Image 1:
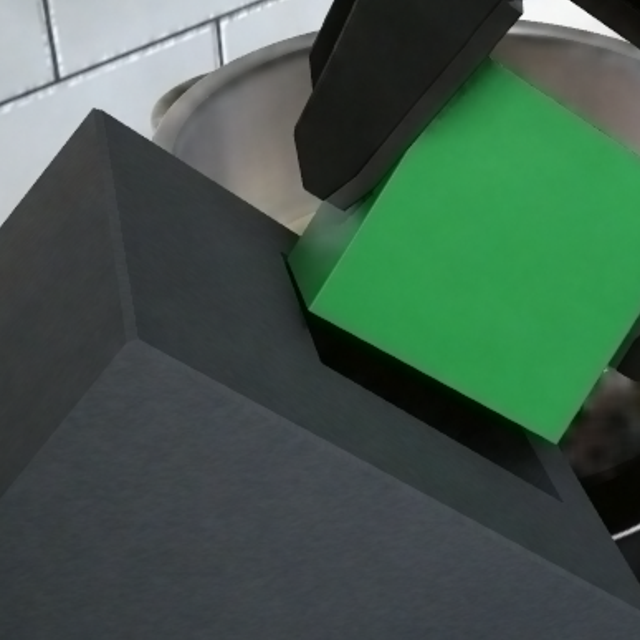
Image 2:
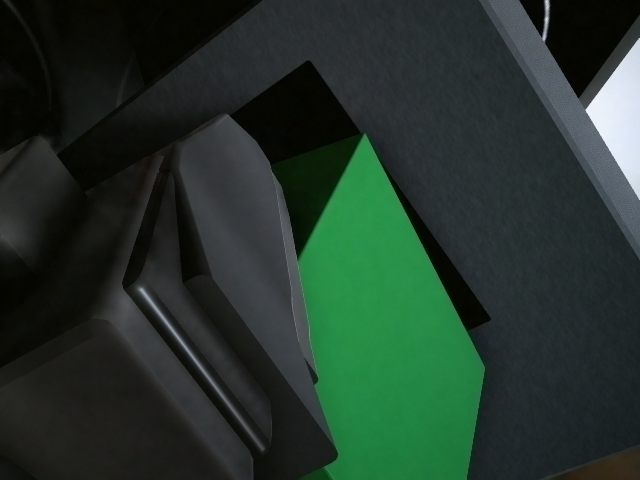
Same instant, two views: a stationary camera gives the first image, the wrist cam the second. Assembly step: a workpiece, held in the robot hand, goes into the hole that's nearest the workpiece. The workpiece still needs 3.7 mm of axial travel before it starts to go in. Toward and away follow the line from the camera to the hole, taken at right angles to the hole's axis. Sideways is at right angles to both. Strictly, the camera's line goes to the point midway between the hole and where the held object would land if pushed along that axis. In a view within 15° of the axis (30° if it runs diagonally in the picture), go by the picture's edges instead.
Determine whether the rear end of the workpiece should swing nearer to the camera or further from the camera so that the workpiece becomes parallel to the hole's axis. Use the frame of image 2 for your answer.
nearer
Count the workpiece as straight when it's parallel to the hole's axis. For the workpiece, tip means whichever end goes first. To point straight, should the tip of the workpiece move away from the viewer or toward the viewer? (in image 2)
away
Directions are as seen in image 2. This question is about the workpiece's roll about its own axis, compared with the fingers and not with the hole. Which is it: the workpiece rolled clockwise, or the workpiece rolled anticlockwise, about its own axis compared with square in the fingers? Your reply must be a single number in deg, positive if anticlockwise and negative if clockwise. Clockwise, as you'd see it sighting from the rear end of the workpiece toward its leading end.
-2
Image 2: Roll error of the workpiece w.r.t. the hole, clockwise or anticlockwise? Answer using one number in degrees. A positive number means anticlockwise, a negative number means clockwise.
-10
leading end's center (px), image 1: [418, 350]
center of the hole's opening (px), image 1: [421, 376]
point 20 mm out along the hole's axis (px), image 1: [514, 266]
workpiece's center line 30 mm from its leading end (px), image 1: [538, 159]
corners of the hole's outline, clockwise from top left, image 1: [279, 250], [498, 386], [563, 503], [321, 363]
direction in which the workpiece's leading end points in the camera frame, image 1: [-0.54, 0.84, 0.06]
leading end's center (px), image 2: [339, 281]
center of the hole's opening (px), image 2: [310, 250]
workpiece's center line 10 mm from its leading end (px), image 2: [318, 331]
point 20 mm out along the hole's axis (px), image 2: [271, 331]
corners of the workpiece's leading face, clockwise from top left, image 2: [189, 192], [365, 130], [486, 367], [320, 394]
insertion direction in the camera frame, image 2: [0.21, -0.45, 0.87]
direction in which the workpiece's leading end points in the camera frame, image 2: [0.28, -0.57, 0.77]
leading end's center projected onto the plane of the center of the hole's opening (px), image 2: [345, 267]
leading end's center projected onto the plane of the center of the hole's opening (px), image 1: [400, 370]
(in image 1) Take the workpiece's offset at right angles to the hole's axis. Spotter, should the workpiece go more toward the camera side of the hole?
No
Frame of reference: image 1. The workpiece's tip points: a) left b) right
b
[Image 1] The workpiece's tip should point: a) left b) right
a
